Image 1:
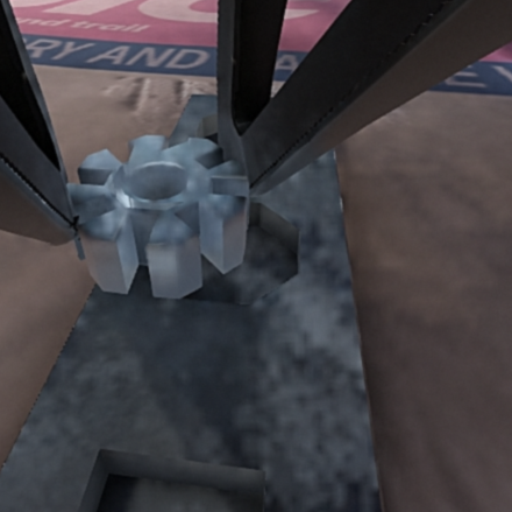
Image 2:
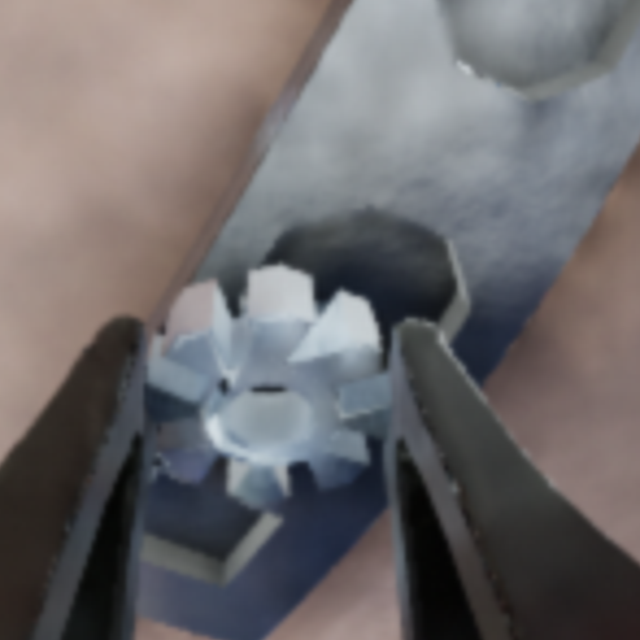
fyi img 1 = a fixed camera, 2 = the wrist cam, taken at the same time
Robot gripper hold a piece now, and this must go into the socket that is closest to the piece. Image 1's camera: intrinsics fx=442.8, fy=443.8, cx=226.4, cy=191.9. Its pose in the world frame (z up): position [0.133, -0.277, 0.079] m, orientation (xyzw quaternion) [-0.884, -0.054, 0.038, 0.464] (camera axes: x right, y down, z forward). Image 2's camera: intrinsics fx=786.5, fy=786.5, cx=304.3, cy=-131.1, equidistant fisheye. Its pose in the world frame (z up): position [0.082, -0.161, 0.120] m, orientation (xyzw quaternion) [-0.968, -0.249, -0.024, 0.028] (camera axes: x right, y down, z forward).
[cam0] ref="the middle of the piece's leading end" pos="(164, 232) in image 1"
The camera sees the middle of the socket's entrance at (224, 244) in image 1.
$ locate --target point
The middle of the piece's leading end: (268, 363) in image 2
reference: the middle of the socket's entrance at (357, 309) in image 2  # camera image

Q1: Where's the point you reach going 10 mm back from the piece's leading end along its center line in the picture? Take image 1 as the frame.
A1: (159, 189)
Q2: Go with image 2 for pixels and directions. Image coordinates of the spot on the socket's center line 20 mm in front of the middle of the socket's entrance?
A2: (377, 385)
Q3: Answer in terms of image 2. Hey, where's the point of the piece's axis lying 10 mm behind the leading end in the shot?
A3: (269, 408)
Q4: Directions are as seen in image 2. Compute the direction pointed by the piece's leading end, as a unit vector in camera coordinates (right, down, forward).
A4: [-0.05, 0.00, 1.00]
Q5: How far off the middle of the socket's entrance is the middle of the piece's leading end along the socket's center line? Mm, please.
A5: 9.5 mm
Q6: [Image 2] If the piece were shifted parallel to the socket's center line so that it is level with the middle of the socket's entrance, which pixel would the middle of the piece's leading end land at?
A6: (266, 329)
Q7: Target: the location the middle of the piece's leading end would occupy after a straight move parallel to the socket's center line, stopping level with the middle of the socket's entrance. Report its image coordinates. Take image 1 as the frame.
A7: (168, 270)
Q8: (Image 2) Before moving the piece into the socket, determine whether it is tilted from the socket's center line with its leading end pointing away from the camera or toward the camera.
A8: toward
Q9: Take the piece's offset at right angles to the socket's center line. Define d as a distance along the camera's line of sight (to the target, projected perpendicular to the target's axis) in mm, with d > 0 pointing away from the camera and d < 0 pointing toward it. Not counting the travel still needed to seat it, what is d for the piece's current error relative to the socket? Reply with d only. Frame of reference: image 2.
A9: 1.4
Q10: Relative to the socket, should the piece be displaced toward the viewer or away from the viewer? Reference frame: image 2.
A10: Toward the viewer
